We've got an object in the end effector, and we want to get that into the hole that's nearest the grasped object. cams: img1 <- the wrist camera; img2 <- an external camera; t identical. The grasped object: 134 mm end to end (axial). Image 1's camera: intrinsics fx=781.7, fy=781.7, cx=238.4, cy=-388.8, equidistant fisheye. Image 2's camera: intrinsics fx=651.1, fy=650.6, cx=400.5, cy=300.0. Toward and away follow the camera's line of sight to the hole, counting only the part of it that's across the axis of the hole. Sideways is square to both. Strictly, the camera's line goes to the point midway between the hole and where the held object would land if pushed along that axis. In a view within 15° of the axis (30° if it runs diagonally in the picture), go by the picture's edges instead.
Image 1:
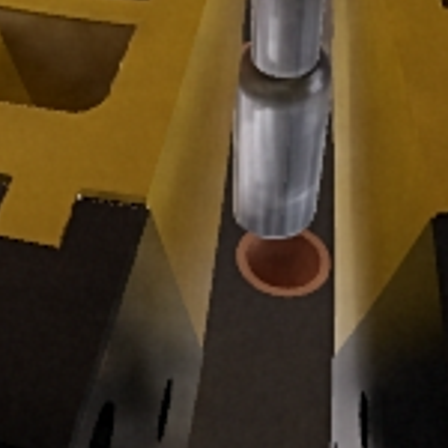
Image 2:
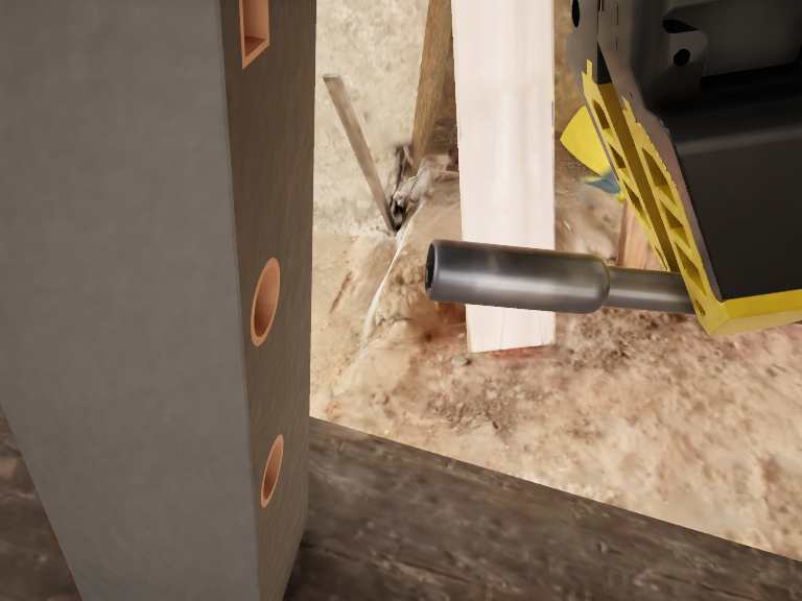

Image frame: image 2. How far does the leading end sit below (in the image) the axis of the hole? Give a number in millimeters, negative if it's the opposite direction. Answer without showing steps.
-13.2
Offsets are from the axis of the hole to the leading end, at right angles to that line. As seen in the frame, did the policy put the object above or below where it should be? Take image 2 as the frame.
Above
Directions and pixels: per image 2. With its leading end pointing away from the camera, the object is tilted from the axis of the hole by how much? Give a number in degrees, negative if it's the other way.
-11
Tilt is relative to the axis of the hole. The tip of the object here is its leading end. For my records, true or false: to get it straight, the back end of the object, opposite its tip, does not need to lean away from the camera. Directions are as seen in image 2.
True
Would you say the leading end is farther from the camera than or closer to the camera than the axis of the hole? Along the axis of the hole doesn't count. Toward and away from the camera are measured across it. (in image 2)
Farther
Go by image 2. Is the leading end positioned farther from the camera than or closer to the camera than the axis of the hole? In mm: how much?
Farther, 3.1 mm
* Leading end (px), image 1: (274, 209)
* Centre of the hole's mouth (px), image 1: (283, 258)
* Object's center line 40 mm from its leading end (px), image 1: (280, 53)
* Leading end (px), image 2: (429, 269)
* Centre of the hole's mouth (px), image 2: (266, 301)
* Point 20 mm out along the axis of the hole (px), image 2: (355, 317)
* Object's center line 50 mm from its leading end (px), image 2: (642, 287)
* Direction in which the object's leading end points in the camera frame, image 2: [-0.99, -0.08, -0.13]
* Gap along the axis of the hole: 33.7 mm
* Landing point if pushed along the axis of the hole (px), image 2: (280, 243)
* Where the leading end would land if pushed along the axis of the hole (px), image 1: (233, 289)
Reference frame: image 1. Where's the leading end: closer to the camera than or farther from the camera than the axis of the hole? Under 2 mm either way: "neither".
Closer
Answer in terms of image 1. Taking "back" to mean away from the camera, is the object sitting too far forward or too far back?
too far forward
